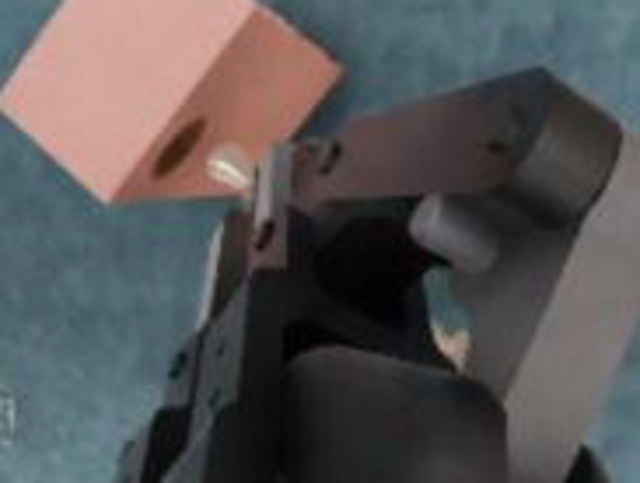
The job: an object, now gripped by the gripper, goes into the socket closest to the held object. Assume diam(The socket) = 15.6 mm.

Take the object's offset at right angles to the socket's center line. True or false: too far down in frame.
False
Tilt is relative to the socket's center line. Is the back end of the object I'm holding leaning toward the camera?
Yes.
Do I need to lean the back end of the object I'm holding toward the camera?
No.
